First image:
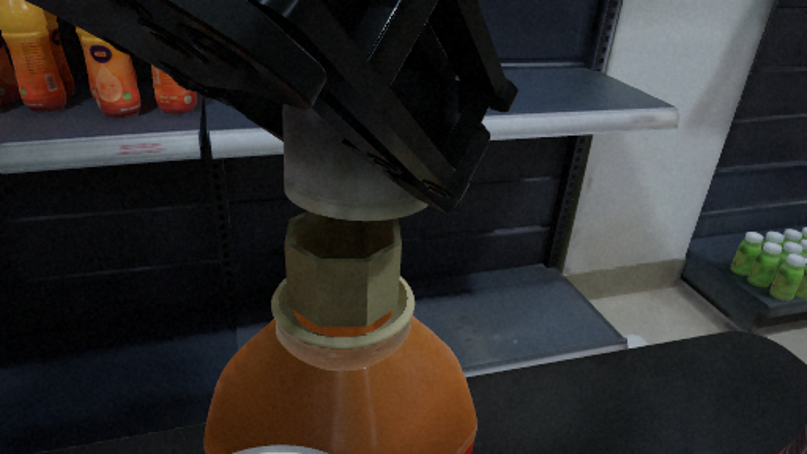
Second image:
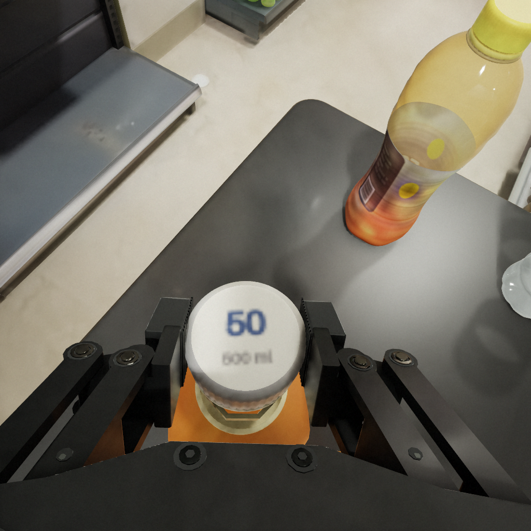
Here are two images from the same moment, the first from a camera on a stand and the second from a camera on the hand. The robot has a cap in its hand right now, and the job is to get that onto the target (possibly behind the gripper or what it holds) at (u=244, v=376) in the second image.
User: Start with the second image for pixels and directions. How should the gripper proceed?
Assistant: Swing the cap's rear end 3 deg toward the bottom of the picture, pivoting on its leading end. Shift the cap 0.005 m toward the bottom of the picture. Then push it straight on.
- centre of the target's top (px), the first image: (344, 231)
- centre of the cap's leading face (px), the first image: (359, 189)
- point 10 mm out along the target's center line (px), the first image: (344, 190)
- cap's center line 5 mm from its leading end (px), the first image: (360, 167)
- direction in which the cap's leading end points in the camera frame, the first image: [-0.07, 0.89, 0.45]
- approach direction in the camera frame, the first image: [-0.05, 0.87, 0.50]
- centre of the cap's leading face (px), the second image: (244, 355)
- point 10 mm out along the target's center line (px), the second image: (245, 371)
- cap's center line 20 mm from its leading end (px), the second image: (246, 335)
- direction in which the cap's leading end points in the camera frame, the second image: [-0.07, 0.46, 0.88]
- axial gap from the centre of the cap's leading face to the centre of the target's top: 0.008 m
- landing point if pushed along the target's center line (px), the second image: (243, 360)
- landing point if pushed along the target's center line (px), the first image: (359, 222)
